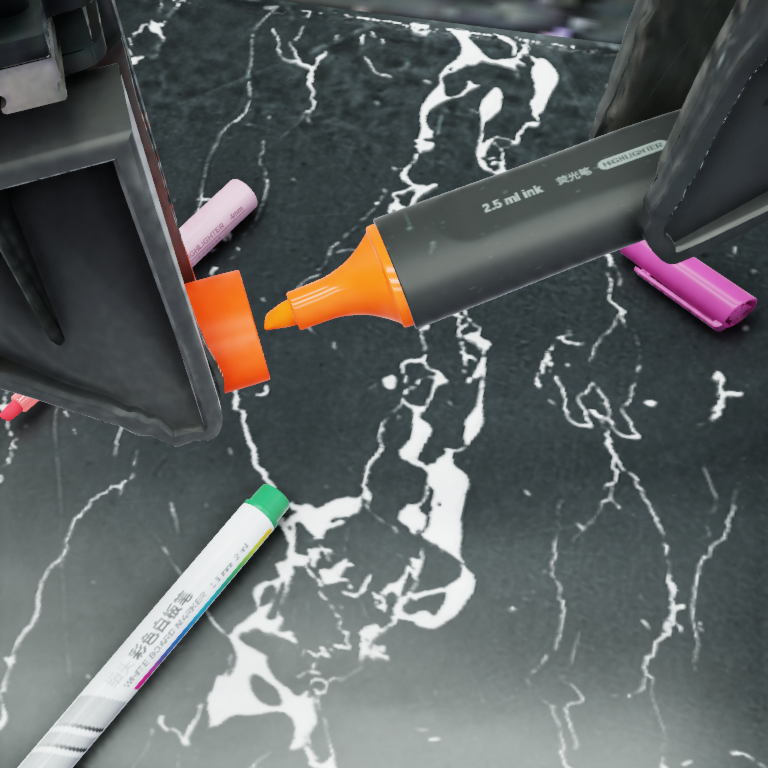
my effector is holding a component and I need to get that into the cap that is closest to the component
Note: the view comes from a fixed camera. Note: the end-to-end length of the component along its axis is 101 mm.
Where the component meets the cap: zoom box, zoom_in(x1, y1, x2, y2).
zoom_in(160, 250, 370, 460)
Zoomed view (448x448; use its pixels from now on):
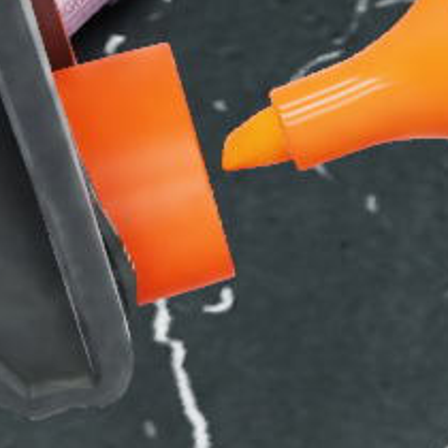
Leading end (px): (219, 156)
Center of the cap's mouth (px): (201, 157)
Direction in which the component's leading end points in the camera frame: [-0.94, 0.35, 0.00]
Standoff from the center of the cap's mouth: 1.6 mm
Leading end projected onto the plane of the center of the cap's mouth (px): (202, 161)
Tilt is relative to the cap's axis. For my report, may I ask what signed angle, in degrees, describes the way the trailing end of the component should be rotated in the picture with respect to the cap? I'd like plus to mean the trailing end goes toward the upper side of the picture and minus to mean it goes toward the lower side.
-5°
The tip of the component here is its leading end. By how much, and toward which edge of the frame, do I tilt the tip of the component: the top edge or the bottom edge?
5° toward the top edge
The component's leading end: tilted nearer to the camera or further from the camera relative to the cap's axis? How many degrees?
5° further
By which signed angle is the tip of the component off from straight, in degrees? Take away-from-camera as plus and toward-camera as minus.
+5°
